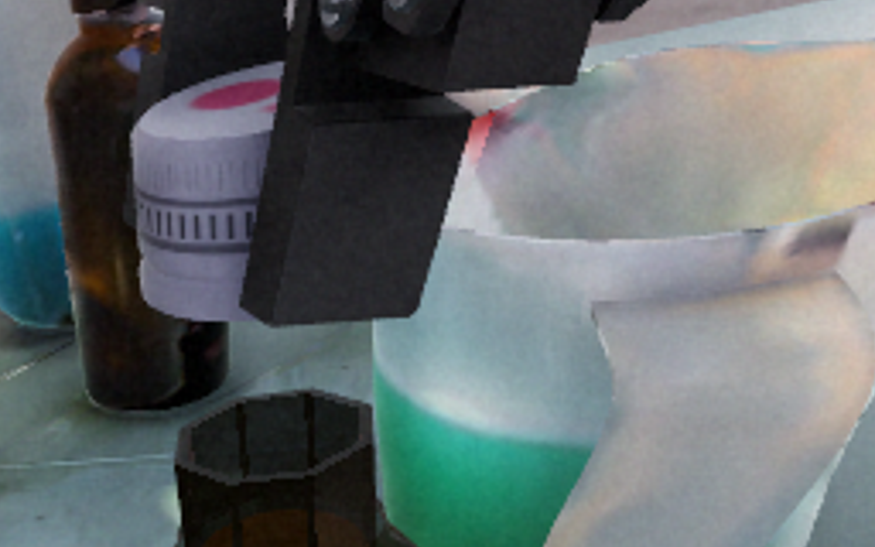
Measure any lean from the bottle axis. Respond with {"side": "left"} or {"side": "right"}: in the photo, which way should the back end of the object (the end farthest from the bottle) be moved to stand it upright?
{"side": "left"}

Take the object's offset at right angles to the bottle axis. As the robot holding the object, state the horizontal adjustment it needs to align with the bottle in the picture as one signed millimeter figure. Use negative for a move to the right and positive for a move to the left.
+1.6 mm
